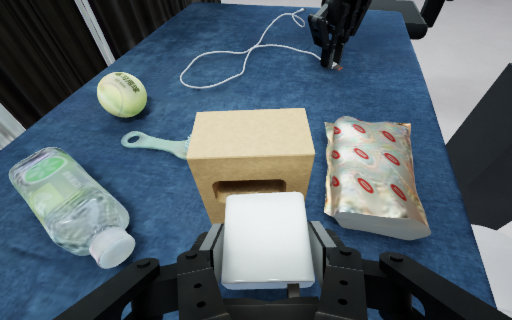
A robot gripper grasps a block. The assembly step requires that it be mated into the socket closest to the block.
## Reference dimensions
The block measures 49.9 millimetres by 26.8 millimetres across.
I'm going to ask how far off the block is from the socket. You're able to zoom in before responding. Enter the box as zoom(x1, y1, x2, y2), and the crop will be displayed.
zoom(170, 130, 350, 310)
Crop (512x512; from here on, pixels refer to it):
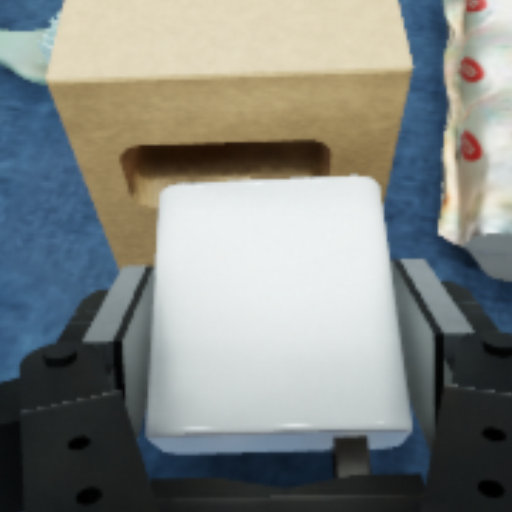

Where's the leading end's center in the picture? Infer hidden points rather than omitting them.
(270, 203)

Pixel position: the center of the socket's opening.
(227, 175)

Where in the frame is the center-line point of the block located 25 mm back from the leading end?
(274, 310)

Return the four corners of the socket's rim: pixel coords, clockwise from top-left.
(115, 146), (333, 139), (327, 202), (134, 207)

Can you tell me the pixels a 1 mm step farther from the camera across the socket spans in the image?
2.3

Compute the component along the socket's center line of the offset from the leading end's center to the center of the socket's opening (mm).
9.3

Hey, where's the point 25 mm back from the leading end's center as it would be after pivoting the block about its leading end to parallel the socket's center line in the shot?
(274, 305)

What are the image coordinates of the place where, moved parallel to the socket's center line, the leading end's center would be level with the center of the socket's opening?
(268, 170)

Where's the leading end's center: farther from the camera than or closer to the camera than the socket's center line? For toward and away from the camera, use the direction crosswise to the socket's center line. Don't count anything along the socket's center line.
Closer

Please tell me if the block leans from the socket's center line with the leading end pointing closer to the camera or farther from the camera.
Closer

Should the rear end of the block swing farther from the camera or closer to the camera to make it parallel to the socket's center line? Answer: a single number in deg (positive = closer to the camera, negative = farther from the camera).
+7
